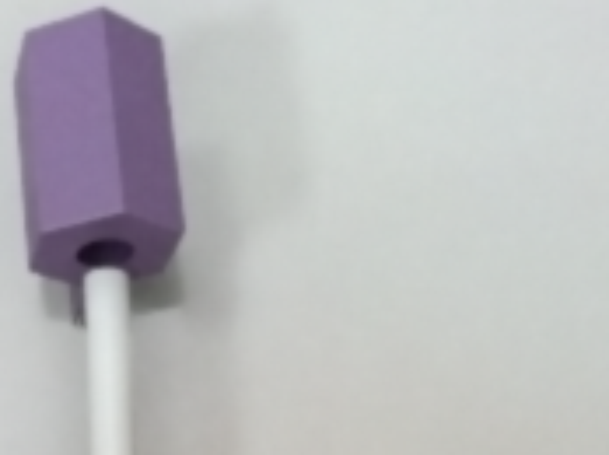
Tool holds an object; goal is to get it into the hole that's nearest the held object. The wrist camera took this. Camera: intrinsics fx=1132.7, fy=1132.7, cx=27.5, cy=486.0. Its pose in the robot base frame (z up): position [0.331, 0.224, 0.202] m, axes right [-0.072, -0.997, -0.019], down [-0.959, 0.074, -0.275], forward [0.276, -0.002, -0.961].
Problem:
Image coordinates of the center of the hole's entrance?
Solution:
[105, 253]
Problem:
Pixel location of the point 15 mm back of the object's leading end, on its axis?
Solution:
[108, 358]
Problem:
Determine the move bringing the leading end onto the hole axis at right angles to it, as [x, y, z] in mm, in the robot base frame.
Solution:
[0.0, 0.5, 7.2]
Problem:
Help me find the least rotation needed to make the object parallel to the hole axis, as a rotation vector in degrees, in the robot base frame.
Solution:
[0, -1, 4]
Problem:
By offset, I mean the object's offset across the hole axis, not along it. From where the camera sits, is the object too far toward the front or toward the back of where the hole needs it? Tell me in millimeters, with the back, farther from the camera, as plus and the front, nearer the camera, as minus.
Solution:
+7 mm
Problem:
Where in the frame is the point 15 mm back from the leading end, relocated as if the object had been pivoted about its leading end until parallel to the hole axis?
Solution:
[114, 358]
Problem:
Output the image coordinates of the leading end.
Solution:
[106, 278]
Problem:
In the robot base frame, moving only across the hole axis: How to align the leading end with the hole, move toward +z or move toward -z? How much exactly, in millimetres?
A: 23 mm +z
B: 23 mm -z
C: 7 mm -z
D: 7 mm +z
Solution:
D
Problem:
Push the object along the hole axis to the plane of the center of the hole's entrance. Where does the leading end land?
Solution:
[106, 272]
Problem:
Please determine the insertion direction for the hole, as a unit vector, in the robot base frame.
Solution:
[1.00, 0.00, 0.00]
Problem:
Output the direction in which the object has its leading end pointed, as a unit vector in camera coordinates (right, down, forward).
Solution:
[0.00, -0.96, 0.29]
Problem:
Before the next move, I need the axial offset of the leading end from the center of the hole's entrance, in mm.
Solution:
1 mm
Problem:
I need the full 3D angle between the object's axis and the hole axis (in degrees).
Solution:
4.1°
